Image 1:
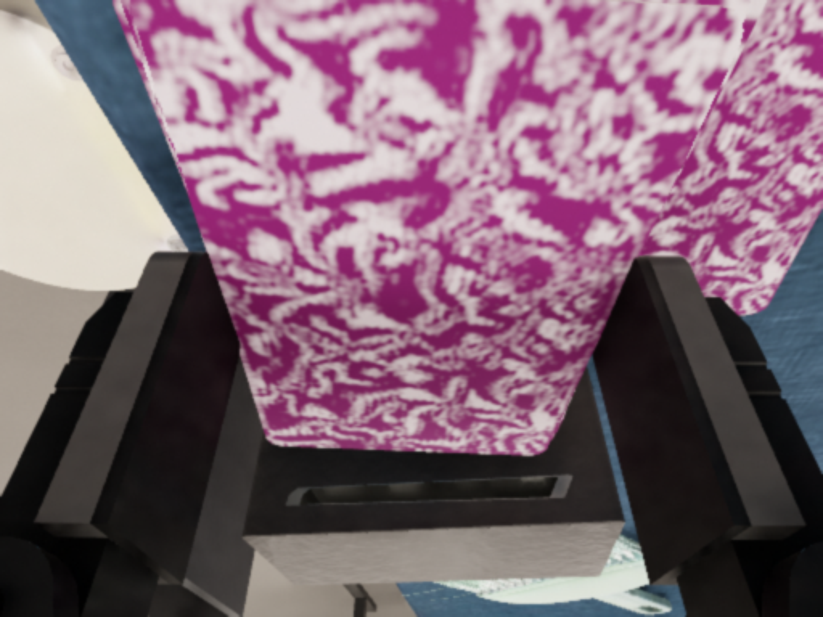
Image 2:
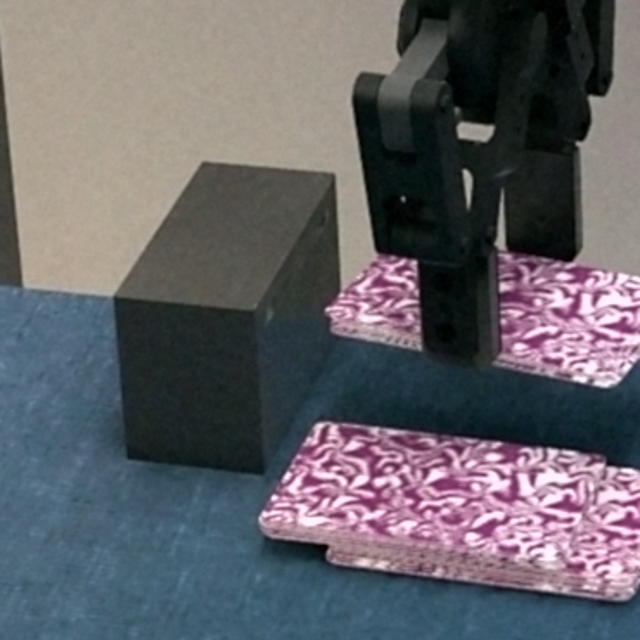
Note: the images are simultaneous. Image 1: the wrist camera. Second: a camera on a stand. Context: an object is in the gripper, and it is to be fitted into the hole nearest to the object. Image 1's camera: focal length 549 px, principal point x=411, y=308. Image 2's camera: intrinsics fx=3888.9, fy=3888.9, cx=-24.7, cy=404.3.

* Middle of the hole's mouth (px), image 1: x=426, y=492
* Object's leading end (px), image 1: x=414, y=446
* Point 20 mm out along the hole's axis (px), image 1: x=416, y=454
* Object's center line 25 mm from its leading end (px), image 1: x=417, y=378
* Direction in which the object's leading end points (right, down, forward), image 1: [-0.01, 0.67, 0.75]
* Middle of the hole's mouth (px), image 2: x=297, y=264
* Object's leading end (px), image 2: x=359, y=277
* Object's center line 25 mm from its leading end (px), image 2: x=437, y=292
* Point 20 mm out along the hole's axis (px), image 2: x=362, y=271
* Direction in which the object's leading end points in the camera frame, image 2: [-0.88, -0.20, 0.44]
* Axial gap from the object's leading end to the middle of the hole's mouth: 19 mm
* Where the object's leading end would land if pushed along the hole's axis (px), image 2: x=298, y=271
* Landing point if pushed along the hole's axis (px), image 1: x=424, y=482
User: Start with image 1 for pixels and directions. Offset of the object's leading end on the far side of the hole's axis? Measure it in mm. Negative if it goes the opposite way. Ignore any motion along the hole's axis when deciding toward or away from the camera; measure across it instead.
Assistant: 3
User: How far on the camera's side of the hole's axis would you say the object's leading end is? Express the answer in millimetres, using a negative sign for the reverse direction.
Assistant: -3
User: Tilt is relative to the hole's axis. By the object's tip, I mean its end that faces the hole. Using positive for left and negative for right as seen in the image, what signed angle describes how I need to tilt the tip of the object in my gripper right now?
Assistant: -8°
